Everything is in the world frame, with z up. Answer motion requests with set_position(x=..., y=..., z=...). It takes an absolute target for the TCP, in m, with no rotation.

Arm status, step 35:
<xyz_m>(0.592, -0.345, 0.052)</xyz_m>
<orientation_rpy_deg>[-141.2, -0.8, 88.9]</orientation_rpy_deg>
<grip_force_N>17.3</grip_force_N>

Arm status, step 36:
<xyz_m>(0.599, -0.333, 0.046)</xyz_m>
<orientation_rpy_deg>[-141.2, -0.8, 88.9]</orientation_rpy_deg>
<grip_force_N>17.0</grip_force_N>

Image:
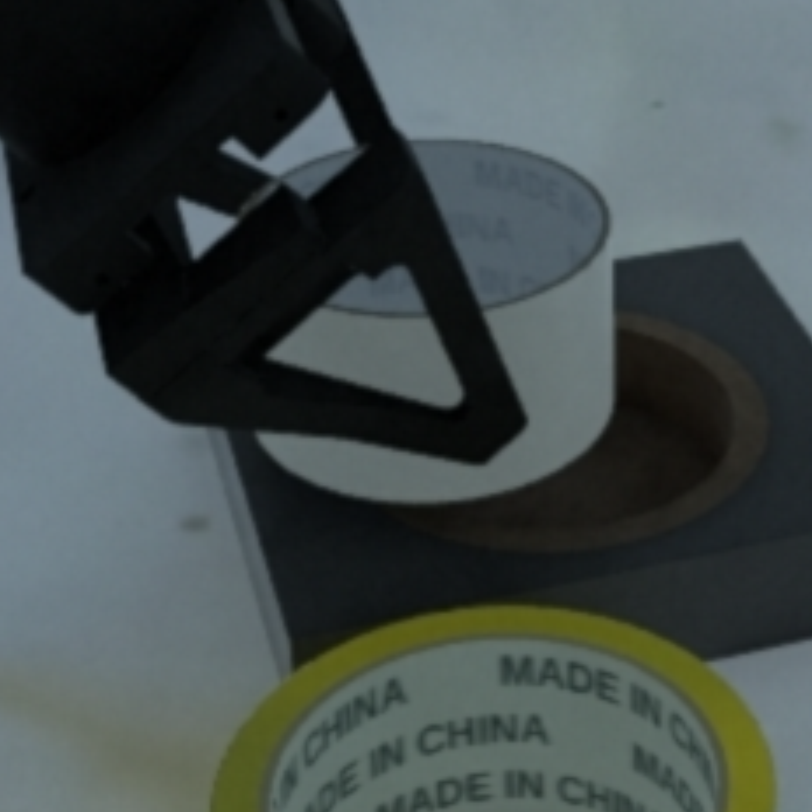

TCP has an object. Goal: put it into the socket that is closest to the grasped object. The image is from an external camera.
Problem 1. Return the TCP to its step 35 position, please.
set_position(x=0.592, y=-0.345, z=0.052)
